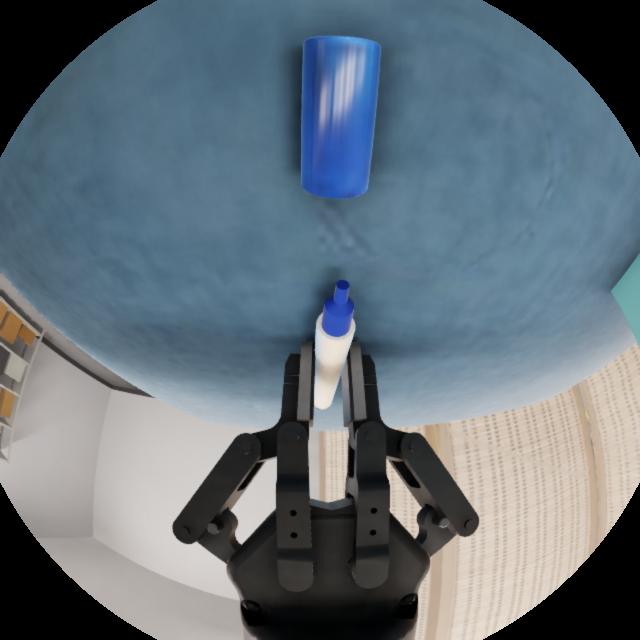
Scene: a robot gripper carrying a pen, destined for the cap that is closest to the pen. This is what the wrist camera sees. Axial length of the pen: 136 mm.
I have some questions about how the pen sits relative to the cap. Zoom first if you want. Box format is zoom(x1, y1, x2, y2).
zoom(240, 150, 500, 410)
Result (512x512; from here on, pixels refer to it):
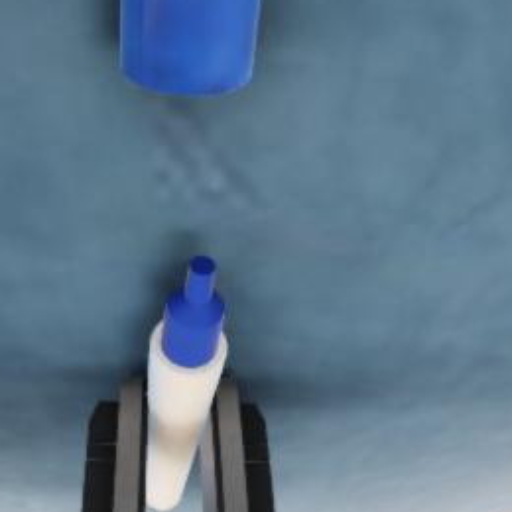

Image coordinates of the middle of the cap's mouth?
[186, 66]

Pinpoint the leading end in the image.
[202, 265]

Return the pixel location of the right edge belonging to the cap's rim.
[247, 73]

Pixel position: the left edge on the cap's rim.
[125, 62]

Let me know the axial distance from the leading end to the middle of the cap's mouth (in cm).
3.19 cm

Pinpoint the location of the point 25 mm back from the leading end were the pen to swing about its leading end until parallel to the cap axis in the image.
[190, 352]

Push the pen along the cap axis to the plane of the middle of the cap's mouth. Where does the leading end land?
[227, 71]

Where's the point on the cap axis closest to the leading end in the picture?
[173, 261]

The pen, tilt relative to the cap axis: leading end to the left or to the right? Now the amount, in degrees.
Right, 1°

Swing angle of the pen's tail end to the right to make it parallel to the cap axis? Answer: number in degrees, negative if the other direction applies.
1

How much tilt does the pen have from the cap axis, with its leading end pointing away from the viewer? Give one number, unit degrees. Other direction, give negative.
0
